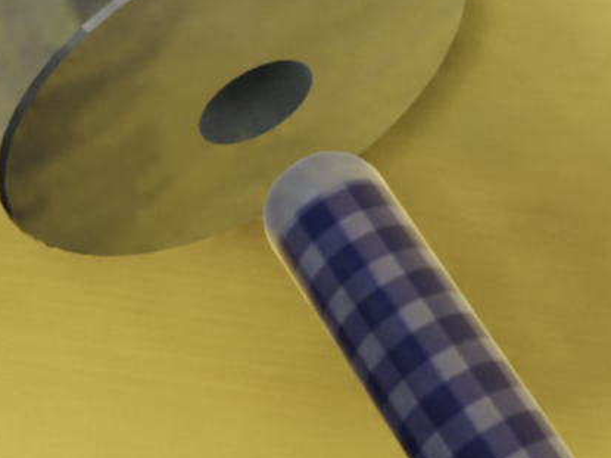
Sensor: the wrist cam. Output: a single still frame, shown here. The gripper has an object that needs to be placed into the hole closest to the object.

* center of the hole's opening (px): (257, 103)
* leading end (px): (302, 172)
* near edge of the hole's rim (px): (239, 75)
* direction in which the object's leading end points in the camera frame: [-0.53, -0.70, 0.48]
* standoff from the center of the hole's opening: 12.2 mm
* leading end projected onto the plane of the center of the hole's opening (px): (248, 89)

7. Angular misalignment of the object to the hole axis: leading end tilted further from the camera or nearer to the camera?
further

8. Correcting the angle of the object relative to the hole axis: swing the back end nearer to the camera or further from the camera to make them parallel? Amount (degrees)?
9° further

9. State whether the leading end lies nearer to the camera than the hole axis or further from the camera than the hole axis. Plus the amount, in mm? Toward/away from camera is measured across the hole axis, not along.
3.6 mm nearer

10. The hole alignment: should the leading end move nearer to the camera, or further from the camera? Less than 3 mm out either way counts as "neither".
further
